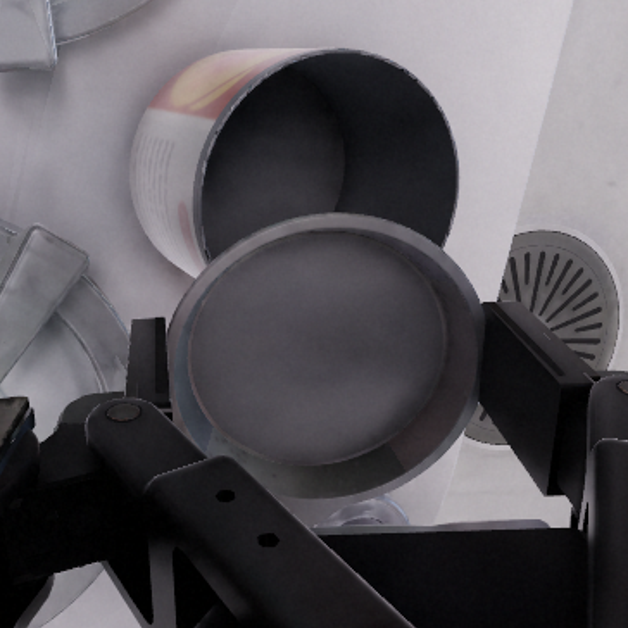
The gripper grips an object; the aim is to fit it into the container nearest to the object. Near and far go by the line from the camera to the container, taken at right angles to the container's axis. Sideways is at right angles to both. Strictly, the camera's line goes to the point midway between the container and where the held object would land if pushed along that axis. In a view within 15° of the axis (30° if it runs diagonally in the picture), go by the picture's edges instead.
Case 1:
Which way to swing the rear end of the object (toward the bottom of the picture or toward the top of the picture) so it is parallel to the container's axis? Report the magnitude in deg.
12° up

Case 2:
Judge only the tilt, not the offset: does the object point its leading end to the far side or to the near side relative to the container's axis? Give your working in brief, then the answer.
Leading end at (315, 352)
10 mm back along its center line: (325, 374)
If it were straight, that would be at (338, 368)
The difference has a component of 7.2 px to the near side
At about 4.28 px/mm, that's 7.2 / 4.28 = 1.7 mm
Its rear end leans asin(1.7 / 10) = 10° that way, so its leading end points to the far side
So: Far side

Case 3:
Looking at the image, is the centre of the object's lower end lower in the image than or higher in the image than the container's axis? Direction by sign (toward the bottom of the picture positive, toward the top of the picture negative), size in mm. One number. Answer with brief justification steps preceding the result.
Leading end at (315, 352), container at (334, 197)
Gap along the axis ≈ 10.2 mm
Pushed straight in, it lands at (295, 337)
Its miss has a component of 142.6 px toward the bottom of the picture
Scale that way ≈ 4.57 px/mm
Offset = 142.6 / 4.57 = 31.2 mm
So: 31.2
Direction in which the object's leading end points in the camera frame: [-0.01, -0.35, 0.94]
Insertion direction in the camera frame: [-0.26, -0.23, 0.94]
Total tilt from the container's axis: 16°
